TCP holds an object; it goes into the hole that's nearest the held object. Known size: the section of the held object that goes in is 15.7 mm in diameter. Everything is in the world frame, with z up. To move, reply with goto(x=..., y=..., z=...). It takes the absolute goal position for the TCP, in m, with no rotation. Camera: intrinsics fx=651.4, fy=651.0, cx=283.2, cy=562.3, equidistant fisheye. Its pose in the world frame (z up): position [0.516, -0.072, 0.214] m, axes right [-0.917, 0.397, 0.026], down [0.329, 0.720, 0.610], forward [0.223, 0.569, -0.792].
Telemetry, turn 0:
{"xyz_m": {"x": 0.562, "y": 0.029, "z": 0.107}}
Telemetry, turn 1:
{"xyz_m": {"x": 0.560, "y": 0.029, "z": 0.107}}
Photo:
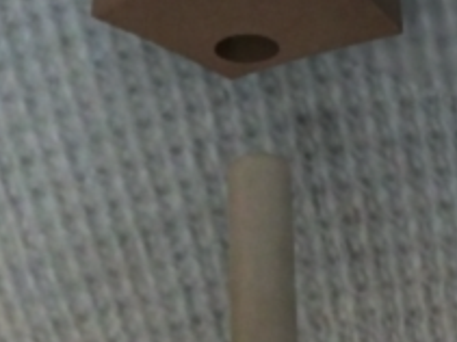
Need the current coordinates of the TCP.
{"x": 0.560, "y": 0.029, "z": 0.107}
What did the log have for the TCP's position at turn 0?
{"x": 0.562, "y": 0.029, "z": 0.107}
